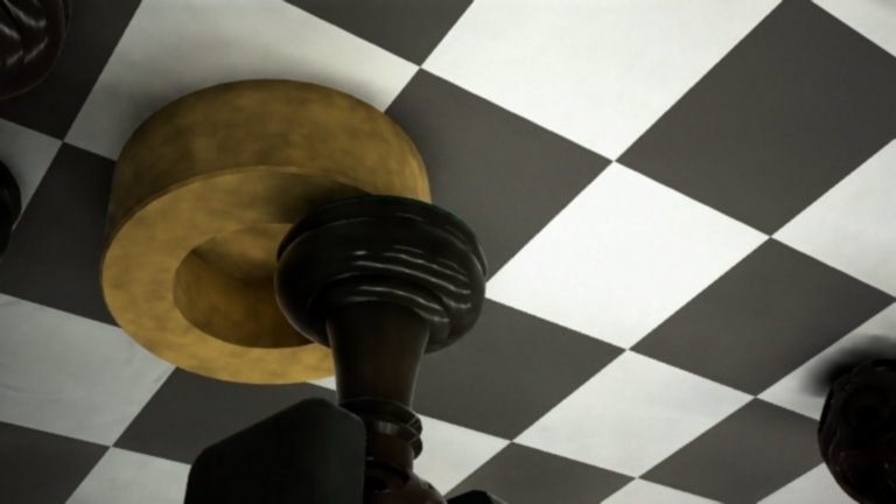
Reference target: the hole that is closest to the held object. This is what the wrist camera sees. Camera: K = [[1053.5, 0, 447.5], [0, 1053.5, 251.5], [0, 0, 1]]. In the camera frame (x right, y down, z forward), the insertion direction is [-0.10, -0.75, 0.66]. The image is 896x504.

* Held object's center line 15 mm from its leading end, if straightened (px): [389, 345]
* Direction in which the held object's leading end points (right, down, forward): [0.03, -0.79, 0.62]
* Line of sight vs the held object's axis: 52.5°
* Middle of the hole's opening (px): [273, 290]
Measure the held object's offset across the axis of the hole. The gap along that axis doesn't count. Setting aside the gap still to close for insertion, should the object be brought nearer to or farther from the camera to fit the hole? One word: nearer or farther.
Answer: farther
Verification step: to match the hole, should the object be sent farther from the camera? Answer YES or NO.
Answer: YES
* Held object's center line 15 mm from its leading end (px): [374, 349]
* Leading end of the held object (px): [382, 258]
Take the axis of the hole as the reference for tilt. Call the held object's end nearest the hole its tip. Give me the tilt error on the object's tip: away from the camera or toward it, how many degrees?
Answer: Toward the camera, 3.8°
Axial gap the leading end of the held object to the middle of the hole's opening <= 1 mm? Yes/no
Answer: No
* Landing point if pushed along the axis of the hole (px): [378, 211]
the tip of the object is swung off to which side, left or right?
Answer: right
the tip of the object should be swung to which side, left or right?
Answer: left
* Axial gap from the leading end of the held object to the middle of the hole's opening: 0.0090 m
